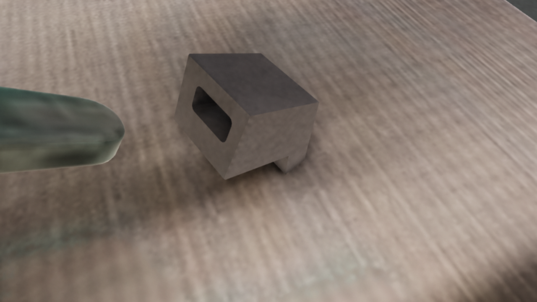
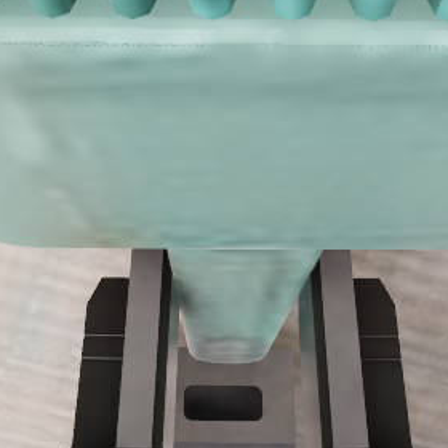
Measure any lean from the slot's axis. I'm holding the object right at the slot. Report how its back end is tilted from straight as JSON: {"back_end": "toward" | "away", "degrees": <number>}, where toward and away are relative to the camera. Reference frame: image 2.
{"back_end": "toward", "degrees": 15.7}
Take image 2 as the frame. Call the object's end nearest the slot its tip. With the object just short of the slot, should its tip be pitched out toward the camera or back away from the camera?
Out toward the camera
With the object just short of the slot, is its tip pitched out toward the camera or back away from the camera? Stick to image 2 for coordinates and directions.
Back away from the camera
